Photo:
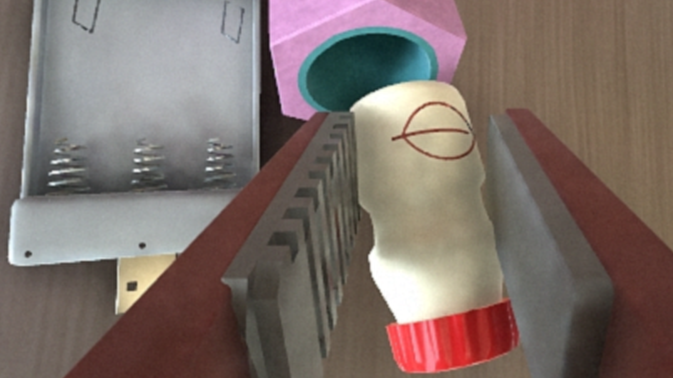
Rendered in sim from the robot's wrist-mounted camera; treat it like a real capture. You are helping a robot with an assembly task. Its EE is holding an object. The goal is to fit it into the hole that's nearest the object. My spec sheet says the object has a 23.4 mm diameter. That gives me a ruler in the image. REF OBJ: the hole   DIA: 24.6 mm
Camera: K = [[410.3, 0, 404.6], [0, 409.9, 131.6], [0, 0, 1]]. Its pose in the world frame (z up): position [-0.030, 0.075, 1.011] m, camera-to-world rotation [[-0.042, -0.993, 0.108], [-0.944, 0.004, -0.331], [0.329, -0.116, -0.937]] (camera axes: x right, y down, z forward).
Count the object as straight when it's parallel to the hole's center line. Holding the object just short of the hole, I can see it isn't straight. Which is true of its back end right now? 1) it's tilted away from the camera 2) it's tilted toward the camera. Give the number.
1

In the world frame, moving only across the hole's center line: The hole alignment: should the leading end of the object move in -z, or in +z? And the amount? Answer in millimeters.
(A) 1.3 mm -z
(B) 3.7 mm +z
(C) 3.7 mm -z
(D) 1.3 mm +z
D

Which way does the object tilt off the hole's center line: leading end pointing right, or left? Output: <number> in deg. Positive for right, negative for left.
-1

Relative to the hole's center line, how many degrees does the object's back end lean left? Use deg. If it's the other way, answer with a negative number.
-1

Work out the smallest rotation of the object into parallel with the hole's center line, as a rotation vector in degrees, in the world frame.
[-2, 9, -4]

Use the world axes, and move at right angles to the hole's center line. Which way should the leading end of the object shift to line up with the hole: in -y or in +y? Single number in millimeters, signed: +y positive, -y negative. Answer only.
6.3

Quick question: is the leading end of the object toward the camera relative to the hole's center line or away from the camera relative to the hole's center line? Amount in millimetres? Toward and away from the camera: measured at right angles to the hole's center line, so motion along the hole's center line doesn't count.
3.6 mm away

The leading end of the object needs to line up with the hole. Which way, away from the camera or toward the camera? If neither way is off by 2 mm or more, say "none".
toward

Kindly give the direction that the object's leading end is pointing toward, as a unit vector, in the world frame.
[0.95, 0.07, -0.30]

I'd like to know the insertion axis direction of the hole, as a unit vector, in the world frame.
[0.90, -0.01, -0.44]

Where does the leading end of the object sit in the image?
(403, 105)

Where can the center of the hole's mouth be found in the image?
(369, 79)

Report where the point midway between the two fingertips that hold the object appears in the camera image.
(421, 163)

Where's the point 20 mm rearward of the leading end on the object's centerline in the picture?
(425, 204)

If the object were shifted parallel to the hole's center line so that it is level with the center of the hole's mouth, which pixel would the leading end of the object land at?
(398, 85)

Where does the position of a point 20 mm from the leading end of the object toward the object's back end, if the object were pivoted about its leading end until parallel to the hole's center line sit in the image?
(423, 199)

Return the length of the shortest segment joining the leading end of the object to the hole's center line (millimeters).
6.5
